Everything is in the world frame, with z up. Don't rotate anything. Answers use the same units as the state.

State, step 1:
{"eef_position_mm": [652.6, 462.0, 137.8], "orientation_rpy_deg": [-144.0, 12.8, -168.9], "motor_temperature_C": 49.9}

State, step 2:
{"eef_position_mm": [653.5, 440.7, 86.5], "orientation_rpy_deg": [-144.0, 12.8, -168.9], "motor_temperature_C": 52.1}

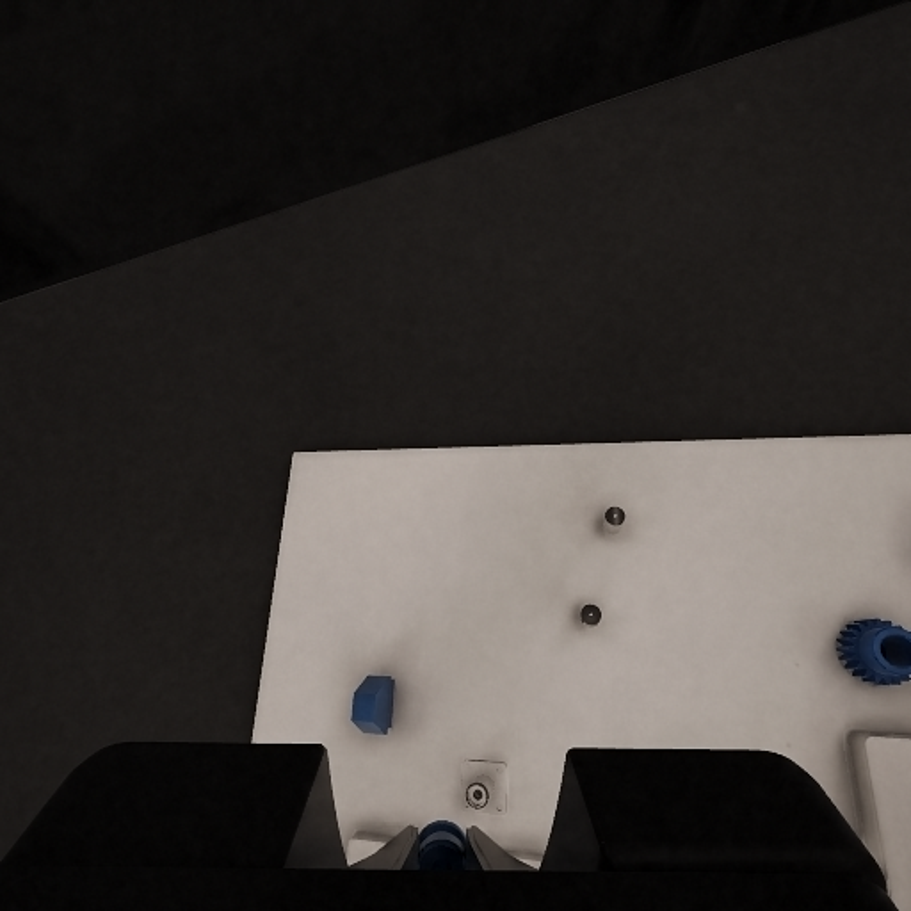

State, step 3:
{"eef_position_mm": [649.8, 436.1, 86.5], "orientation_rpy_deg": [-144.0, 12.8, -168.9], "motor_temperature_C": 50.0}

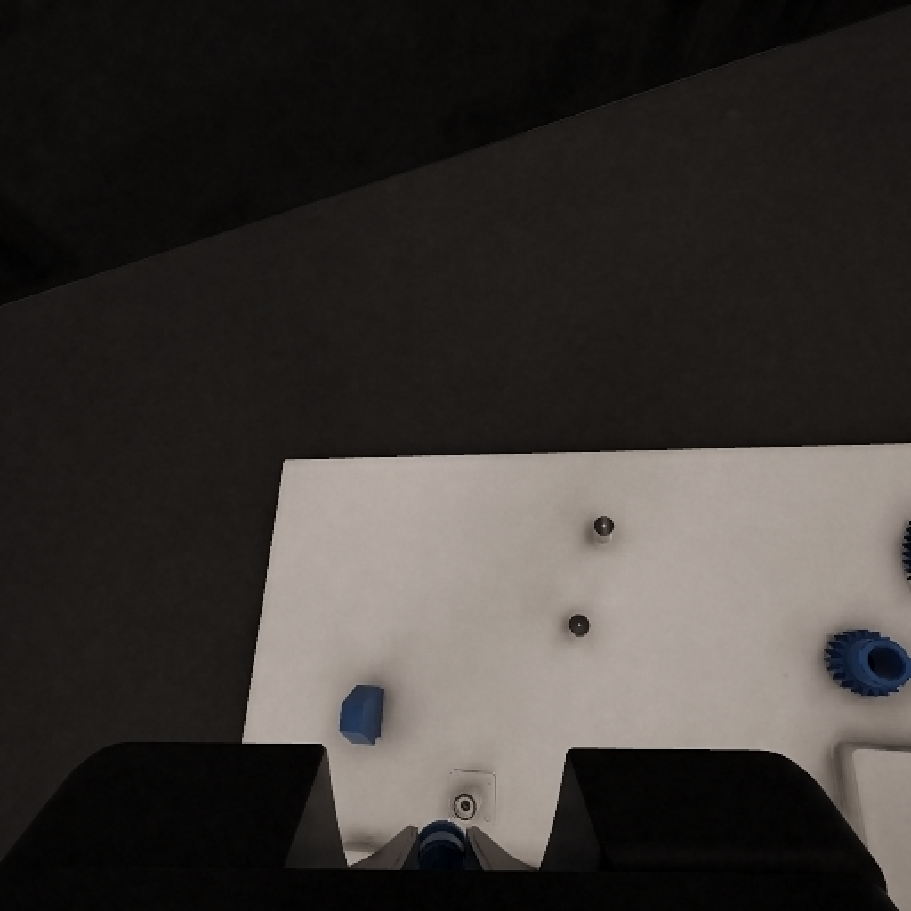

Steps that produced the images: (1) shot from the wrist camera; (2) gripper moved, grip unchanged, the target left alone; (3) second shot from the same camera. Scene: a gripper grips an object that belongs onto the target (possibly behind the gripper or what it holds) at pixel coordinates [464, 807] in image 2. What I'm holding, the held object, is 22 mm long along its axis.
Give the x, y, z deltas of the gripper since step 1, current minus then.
[-2.8, -25.9, -51.3]
